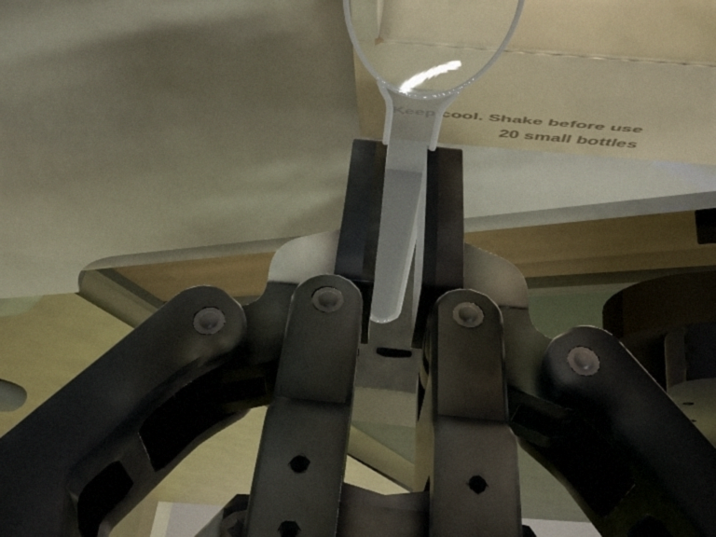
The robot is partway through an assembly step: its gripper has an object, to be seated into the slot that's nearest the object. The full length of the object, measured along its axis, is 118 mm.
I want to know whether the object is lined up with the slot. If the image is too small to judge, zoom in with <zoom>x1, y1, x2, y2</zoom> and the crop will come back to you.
<zoom>280, 220, 470, 410</zoom>
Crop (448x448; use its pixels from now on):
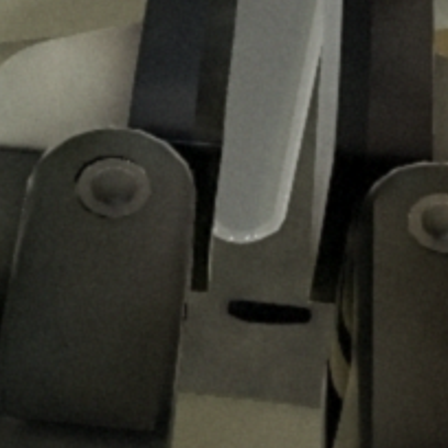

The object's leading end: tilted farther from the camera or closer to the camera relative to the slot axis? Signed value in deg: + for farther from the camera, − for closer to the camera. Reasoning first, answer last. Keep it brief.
Leading end at [235, 237]
30 mm back along its center line: [262, 81]
If it were straight, that would be at [253, 129]
The difference has a component of 51.1 px farther from the camera
At about 8.79 px/mm, that's 51.1 / 8.79 = 5.8 mm
Its tail end leans asin(5.8 / 30) = 11° that way, so its leading end points closer to the camera
Final answer: -11

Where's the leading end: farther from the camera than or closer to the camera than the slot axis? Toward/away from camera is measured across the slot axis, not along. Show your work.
Leading end at [235, 237], slot at [268, 313]
Gap along the axis ≈ 31.6 mm
Pushed straight in, it lands at [220, 323]
Its miss has a component of 19.3 px closer to the camera
Scale that way ≈ 7.1 px/mm
Offset = 19.3 / 7.1 = 2.7 mm
Final answer: closer
